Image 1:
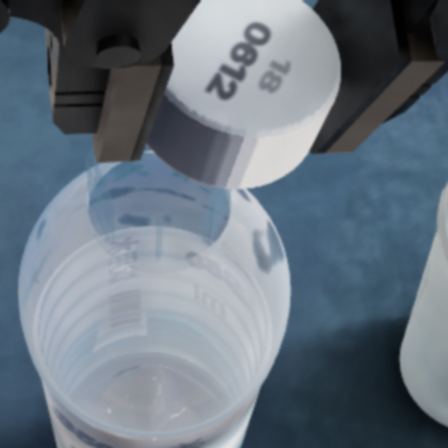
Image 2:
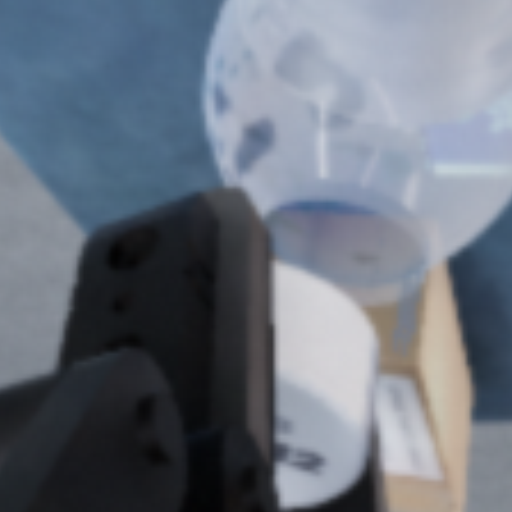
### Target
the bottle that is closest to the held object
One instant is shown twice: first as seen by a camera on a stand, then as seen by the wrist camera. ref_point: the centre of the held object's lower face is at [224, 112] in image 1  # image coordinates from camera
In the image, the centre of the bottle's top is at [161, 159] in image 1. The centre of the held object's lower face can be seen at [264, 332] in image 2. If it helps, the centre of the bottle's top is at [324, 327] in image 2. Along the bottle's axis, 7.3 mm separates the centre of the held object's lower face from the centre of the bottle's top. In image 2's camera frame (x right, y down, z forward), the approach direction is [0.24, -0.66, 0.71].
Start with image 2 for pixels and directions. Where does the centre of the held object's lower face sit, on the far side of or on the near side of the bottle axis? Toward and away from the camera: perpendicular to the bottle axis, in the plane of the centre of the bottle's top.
Near side

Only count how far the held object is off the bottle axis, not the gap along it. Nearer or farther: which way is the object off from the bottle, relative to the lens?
Nearer

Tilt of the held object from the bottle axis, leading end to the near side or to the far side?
Far side

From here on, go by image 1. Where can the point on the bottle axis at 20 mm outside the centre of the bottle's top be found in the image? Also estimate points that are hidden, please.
[165, 78]

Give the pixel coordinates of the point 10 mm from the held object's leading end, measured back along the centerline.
[236, 74]

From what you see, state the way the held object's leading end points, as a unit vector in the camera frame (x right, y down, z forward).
[-0.18, 0.41, 0.89]

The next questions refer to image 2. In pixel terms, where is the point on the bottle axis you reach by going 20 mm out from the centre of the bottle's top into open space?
[297, 466]

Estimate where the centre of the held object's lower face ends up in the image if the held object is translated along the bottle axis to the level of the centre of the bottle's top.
[275, 285]

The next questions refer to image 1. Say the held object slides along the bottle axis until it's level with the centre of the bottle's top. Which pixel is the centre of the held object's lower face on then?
[220, 140]

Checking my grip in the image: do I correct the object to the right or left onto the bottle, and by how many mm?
Left, 9.6 mm

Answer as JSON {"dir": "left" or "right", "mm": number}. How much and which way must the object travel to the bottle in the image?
{"dir": "left", "mm": 9.6}
